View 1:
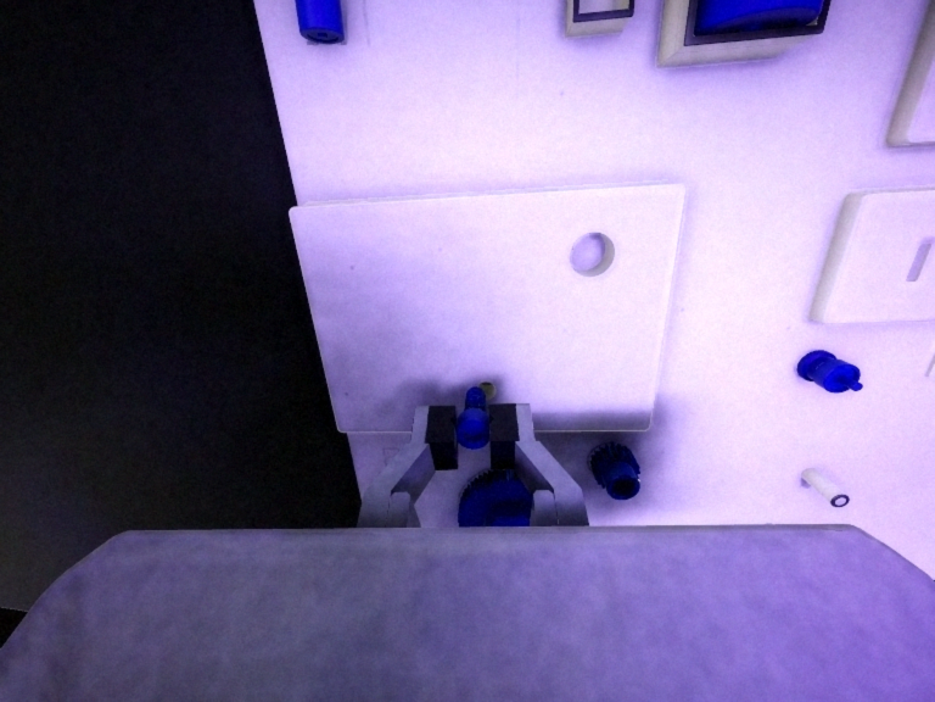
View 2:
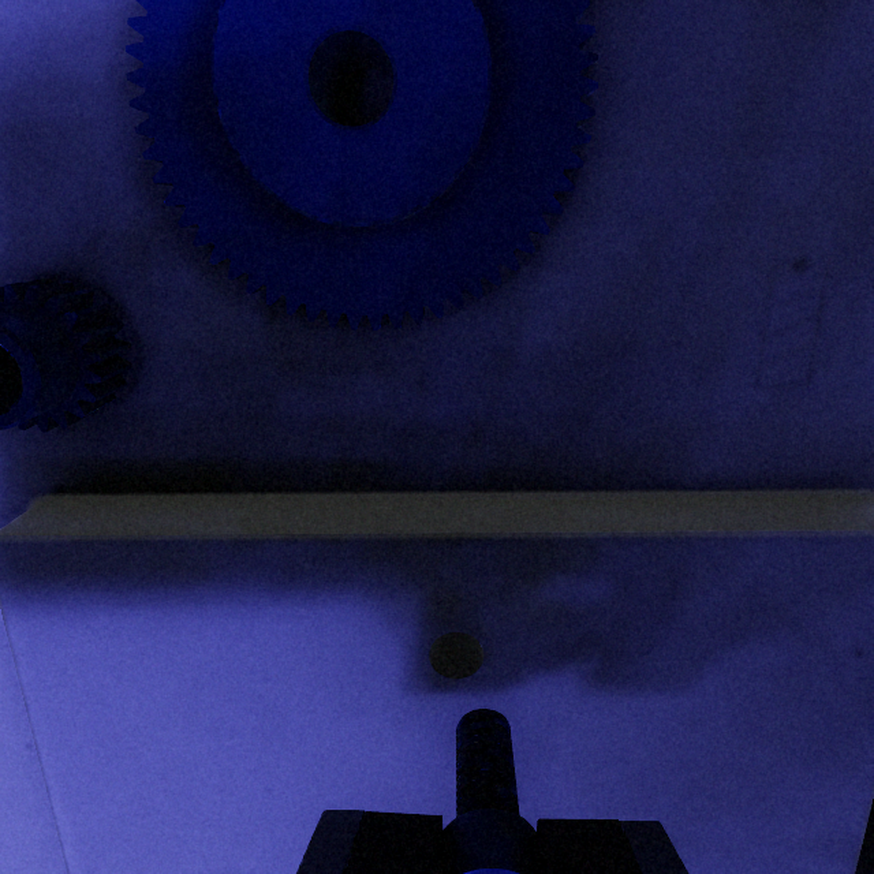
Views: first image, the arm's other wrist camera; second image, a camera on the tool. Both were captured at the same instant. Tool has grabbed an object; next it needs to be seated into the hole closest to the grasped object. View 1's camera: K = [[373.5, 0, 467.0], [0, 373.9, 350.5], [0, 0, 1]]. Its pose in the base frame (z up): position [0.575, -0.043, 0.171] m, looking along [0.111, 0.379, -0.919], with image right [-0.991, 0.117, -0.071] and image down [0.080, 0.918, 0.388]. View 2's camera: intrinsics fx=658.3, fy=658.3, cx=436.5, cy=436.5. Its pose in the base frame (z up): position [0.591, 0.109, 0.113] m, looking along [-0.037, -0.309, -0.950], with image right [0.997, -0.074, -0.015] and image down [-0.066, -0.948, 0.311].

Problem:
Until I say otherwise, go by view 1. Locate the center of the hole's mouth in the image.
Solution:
x=486, y=391

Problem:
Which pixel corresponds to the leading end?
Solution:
x=475, y=395

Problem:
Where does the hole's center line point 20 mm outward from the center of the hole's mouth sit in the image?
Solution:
x=484, y=414

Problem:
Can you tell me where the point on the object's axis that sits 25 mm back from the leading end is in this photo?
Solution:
x=473, y=429

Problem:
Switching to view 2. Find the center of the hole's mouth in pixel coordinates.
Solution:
x=456, y=656

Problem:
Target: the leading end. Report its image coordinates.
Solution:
x=483, y=727

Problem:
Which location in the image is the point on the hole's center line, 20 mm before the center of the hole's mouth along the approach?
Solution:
x=458, y=747

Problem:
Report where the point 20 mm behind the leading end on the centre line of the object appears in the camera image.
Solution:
x=488, y=846

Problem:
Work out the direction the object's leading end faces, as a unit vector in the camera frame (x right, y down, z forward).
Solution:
[0.04, -0.31, 0.95]

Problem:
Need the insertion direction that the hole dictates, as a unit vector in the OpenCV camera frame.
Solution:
[0.01, -0.31, 0.95]

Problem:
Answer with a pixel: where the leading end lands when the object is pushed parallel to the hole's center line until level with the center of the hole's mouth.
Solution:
x=479, y=678

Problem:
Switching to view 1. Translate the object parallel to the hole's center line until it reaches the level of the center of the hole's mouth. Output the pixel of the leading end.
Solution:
x=477, y=382

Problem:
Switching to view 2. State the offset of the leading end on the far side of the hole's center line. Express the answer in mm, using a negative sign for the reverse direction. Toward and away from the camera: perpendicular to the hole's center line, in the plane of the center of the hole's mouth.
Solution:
4.6

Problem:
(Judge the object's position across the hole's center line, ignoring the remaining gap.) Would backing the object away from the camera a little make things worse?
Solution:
Yes

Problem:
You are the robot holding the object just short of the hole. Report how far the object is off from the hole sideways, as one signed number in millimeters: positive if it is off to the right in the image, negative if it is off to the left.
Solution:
+3.7 mm

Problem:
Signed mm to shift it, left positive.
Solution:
3.7 mm

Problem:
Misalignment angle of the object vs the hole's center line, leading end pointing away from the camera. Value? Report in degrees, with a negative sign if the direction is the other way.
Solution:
0
